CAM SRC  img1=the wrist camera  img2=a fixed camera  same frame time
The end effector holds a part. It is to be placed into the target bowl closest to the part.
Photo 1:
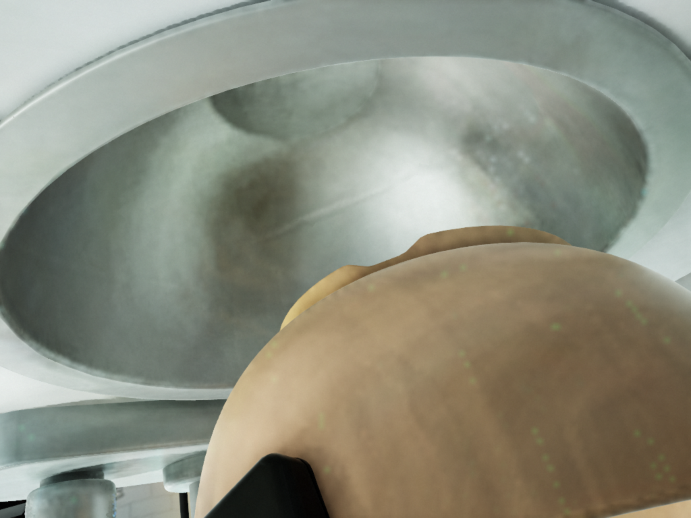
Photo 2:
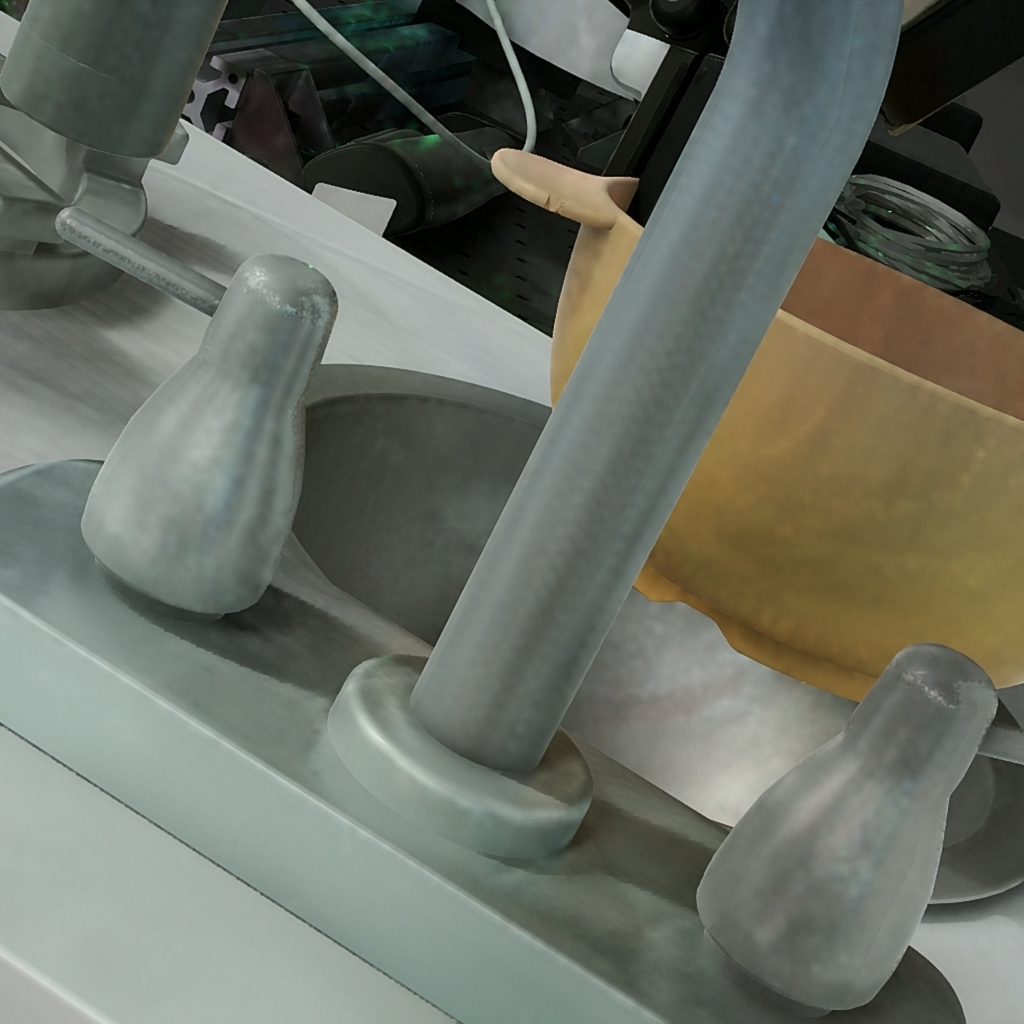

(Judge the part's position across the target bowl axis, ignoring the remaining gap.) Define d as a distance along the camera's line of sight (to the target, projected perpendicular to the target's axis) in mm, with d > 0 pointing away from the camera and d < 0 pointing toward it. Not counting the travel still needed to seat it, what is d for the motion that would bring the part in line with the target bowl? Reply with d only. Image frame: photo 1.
-8.9

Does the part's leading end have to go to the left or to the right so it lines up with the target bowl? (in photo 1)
Left

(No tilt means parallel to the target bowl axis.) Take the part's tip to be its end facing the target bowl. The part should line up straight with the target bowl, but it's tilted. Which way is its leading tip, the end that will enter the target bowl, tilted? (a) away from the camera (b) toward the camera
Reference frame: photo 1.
a
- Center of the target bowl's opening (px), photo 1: (339, 285)
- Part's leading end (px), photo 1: (431, 318)
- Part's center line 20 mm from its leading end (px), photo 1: (455, 396)
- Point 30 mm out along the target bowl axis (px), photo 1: (367, 408)
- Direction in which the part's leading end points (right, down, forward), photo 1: [-0.19, -0.81, 0.55]
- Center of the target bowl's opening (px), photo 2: (640, 605)
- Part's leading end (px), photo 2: (774, 610)
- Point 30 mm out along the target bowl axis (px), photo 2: (716, 465)
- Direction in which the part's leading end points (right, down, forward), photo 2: [-0.40, 0.88, 0.26]
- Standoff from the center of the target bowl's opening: 10.6 mm
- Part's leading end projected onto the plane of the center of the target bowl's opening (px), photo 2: (746, 658)
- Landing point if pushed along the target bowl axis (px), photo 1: (420, 280)
